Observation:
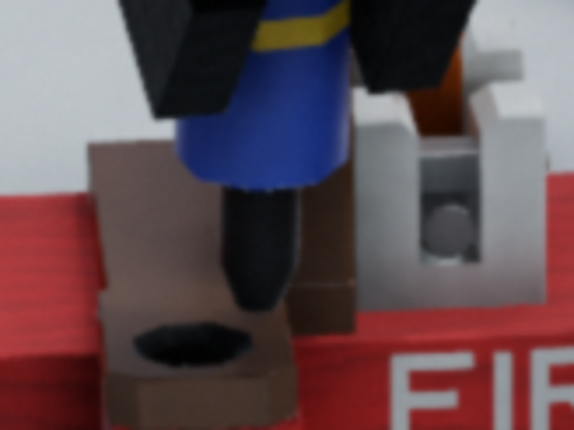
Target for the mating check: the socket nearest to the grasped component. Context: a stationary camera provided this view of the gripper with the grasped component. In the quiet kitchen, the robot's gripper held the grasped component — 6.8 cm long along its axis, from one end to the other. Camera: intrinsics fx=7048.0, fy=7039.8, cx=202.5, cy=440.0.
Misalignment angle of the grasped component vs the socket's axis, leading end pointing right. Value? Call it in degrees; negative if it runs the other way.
-2.2
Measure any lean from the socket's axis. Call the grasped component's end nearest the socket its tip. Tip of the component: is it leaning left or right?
Left.
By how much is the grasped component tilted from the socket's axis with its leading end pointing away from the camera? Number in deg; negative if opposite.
2.8
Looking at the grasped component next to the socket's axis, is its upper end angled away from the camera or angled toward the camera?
Toward
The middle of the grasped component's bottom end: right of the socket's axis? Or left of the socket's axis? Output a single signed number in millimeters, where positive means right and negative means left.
6.6
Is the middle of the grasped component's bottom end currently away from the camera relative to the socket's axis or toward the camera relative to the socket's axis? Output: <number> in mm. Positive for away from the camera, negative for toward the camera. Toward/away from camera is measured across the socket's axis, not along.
-0.6
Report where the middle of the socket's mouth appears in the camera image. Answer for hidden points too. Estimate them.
(193, 345)
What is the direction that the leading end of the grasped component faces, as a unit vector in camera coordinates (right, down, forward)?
[-0.02, 0.90, 0.43]
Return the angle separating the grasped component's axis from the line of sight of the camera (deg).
65.9°
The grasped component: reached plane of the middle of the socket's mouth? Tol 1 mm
No
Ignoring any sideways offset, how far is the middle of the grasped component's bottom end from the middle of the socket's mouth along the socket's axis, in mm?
4.4 mm
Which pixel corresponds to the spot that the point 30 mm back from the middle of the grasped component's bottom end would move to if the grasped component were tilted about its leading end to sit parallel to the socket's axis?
(251, 22)
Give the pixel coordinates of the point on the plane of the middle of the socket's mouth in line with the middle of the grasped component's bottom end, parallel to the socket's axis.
(258, 345)
